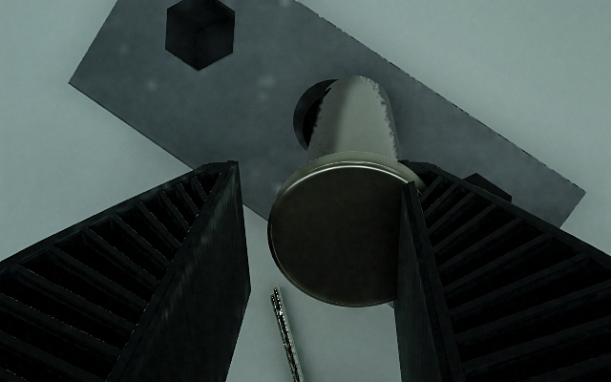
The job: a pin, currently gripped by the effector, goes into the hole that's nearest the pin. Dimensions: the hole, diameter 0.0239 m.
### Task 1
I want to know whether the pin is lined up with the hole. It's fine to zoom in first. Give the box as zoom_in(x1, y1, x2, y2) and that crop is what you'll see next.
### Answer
zoom_in(180, 0, 540, 360)
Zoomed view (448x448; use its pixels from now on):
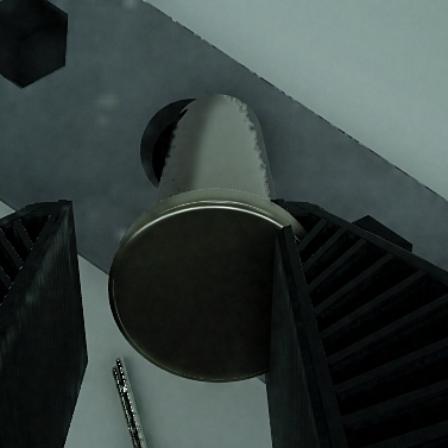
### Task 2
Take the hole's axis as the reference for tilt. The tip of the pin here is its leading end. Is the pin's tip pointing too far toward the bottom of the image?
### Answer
No
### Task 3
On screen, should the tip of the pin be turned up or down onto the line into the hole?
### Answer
down
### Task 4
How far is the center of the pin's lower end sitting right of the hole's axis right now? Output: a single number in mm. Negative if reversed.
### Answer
+5.8
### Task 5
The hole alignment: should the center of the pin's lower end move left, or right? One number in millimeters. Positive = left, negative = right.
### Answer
+5.8
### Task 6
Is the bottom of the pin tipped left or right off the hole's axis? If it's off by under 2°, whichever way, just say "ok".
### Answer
ok
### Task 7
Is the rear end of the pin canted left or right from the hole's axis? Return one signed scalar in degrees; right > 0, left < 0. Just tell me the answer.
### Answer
0
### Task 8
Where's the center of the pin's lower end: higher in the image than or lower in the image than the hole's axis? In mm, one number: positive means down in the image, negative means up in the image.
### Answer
-1.7
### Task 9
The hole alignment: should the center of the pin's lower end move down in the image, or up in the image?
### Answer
down
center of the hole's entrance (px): [190, 150]
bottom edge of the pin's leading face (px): [215, 180]
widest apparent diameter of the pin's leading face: 91 px
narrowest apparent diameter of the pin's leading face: 86 px
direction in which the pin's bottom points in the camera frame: [0.09, -0.45, 0.89]
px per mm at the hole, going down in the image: 4.3
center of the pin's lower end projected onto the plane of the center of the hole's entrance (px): [216, 143]
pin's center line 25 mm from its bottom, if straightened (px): [216, 122]
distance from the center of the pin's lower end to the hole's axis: 6.0 mm
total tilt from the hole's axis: 24°
